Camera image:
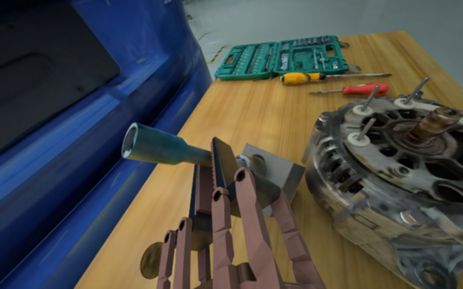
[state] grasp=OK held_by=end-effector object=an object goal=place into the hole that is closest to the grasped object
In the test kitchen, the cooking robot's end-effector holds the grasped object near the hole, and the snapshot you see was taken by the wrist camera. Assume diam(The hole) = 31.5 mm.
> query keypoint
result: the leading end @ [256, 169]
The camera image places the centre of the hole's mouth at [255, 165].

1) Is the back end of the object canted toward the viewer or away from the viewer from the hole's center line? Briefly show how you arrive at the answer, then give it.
If it were straight, the object would be seen about 36° from end-on
It's seen about 32° from end-on
Its back end leans 36 - 32 = 4° toward the viewer, so its leading end points away from the viewer
So: toward
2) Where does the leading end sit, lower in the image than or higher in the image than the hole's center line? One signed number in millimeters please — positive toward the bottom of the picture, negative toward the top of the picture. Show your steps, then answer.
Leading end at [256, 169], hole at [255, 165]
Gap along the axis ≈ 3.7 mm
Pushed straight in, it lands at [258, 169]
Its miss has a component of 3.5 px toward the bottom of the picture
Scale that way ≈ 0.75 px/mm
Offset = 3.5 / 0.75 = 4.7 mm
So: 4.7
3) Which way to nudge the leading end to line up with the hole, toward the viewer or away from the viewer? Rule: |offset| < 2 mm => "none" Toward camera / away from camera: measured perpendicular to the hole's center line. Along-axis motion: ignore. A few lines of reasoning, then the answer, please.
Leading end at [256, 169], hole at [255, 165]
Gap along the axis ≈ 3.7 mm
Pushed straight in, it lands at [258, 169]
Its miss has a component of 3.6 px toward the viewer
Scale that way ≈ 0.62 px/mm
Offset = 3.6 / 0.62 = 5.8 mm
So: away
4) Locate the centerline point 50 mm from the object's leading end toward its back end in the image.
[231, 164]
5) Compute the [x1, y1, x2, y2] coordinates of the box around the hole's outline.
[246, 154, 265, 177]
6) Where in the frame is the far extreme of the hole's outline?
[246, 163]
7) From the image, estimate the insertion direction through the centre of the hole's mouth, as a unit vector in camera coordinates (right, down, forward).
[0.69, 0.25, 0.68]
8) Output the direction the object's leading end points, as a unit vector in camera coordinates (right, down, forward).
[0.65, 0.23, 0.72]
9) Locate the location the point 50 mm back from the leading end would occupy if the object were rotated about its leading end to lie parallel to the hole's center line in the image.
[229, 163]
